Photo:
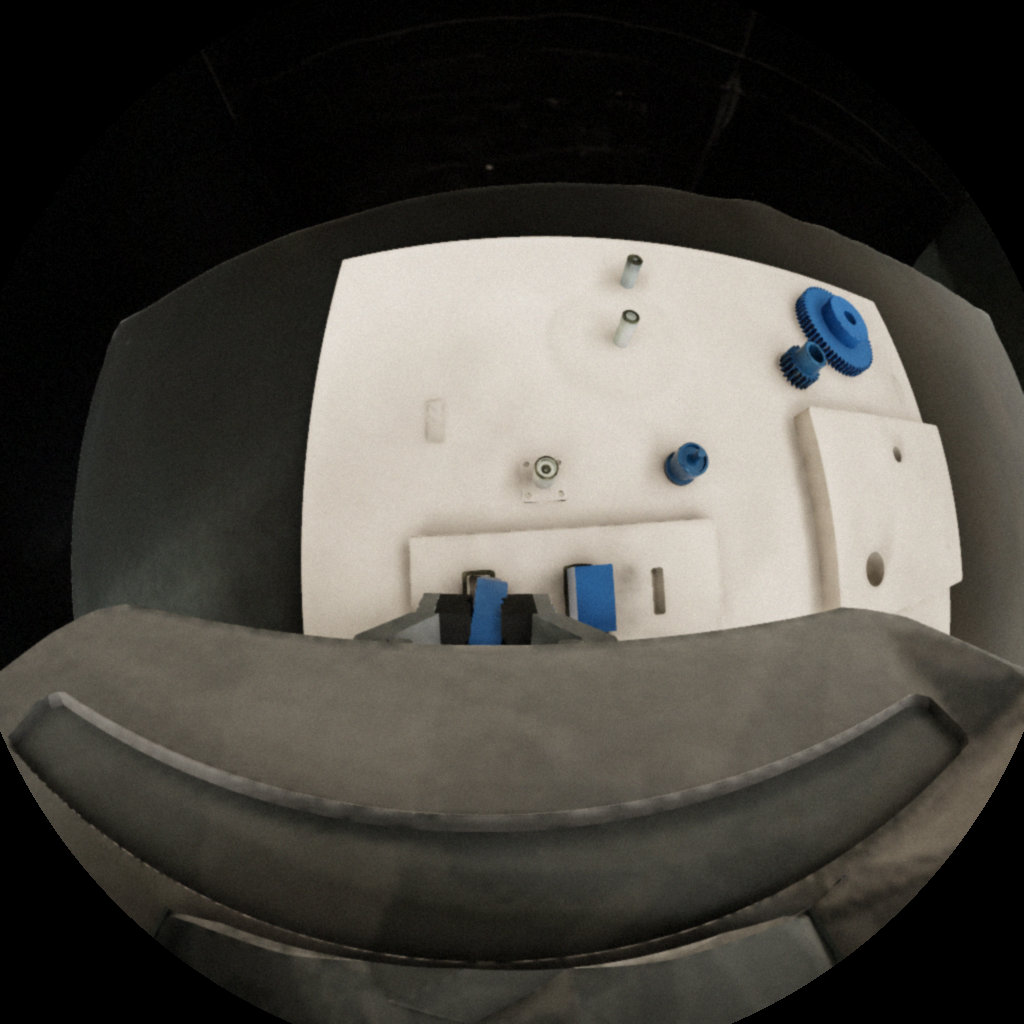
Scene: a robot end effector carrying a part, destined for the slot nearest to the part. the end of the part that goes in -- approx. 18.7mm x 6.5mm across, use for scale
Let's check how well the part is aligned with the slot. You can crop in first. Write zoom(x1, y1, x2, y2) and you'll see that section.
zoom(440, 560, 540, 660)
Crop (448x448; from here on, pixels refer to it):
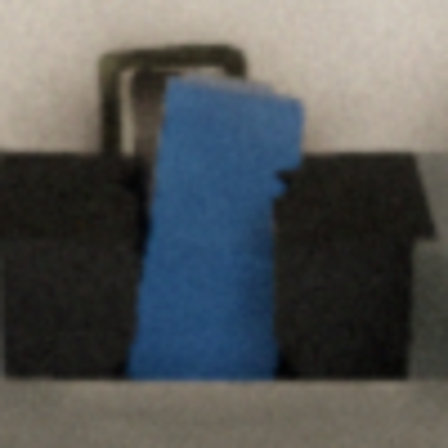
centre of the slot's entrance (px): (178, 198)
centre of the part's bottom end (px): (210, 194)
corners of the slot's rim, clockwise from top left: (116, 70), (226, 65), (241, 326), (131, 330)
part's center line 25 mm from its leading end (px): (209, 314)
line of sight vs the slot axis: 6°
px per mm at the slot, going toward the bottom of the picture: 12.7
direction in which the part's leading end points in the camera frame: [-0.06, -0.07, 1.00]

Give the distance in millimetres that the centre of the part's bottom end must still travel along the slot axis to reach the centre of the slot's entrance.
Hard to tell from nearly end-on: probably 0 to 11 mm. A side view would settle it.
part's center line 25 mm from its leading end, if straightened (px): (181, 217)
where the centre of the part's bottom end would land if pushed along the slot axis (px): (214, 191)

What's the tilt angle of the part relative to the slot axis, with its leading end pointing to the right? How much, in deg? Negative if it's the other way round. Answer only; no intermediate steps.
-4

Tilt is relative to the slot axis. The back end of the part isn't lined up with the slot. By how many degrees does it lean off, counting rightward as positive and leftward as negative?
+4°

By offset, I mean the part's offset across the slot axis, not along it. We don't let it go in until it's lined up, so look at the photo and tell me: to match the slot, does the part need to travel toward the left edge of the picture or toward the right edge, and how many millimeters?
Toward the left edge, 2.8 mm

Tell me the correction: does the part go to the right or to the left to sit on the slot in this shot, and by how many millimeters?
To the left, 2.8 millimeters

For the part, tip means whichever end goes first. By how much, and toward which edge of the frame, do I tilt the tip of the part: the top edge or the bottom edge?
14° toward the bottom edge

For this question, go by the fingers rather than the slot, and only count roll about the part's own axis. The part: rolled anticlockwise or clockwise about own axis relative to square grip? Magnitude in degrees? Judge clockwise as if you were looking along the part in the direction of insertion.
clockwise, 9°

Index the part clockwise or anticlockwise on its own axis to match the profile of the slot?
anticlockwise

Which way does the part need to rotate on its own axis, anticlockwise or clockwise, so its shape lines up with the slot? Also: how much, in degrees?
anticlockwise, 13°

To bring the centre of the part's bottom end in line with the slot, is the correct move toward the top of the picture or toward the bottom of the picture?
down
